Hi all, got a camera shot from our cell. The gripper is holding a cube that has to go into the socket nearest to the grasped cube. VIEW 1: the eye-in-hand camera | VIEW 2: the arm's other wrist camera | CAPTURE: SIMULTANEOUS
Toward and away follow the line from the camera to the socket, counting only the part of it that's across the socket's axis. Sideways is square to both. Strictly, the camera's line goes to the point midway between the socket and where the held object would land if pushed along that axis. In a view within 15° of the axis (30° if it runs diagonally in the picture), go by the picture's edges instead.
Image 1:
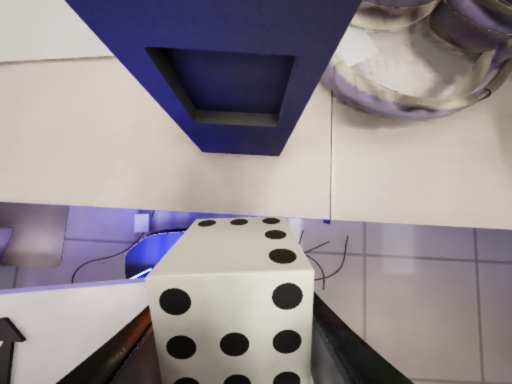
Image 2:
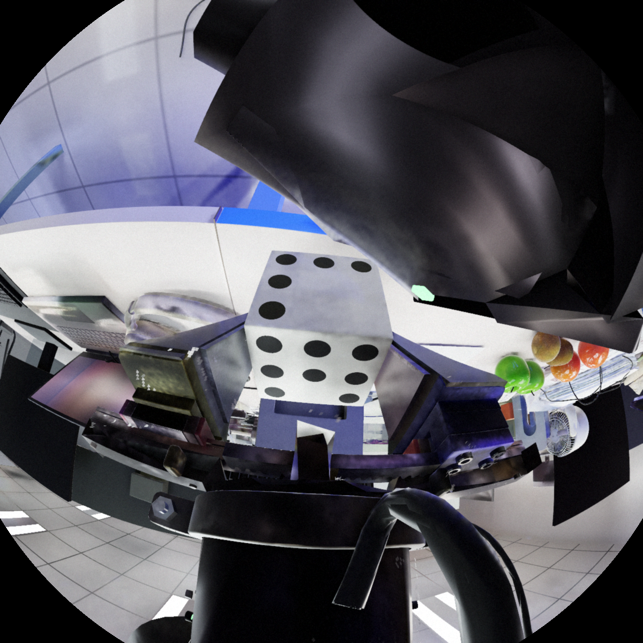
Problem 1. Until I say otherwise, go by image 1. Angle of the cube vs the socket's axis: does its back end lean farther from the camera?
Yes
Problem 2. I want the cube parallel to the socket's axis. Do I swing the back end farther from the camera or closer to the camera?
Closer
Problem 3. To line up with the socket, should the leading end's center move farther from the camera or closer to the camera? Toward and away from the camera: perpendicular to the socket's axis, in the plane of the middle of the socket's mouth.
Farther
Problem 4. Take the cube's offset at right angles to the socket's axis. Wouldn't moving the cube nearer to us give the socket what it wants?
No
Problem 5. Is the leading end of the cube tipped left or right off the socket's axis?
Left
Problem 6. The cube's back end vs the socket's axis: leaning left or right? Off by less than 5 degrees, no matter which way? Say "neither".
Right
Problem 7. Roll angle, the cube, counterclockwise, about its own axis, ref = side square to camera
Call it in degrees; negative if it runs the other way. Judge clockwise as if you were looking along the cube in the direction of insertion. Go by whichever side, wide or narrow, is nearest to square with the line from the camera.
6
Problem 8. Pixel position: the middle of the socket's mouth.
[231, 99]
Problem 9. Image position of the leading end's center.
[236, 235]
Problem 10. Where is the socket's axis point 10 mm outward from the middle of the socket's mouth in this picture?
[230, 115]
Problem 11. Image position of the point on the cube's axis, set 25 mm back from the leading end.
[239, 280]
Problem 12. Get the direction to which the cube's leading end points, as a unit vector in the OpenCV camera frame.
[-0.03, -0.98, -0.19]
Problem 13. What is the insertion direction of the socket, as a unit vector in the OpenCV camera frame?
[0.05, -1.00, 0.09]
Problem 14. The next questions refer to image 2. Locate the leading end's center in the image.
[314, 361]
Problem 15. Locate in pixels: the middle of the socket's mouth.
[313, 382]
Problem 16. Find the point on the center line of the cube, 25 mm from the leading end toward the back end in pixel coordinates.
[317, 334]
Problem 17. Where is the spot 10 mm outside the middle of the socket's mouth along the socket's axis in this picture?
[314, 379]
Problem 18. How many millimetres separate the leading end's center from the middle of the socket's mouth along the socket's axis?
76.3 mm
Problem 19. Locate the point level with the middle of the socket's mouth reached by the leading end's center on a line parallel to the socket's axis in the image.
[303, 390]
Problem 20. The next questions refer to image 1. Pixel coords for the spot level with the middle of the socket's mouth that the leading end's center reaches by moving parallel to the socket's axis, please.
[244, 90]
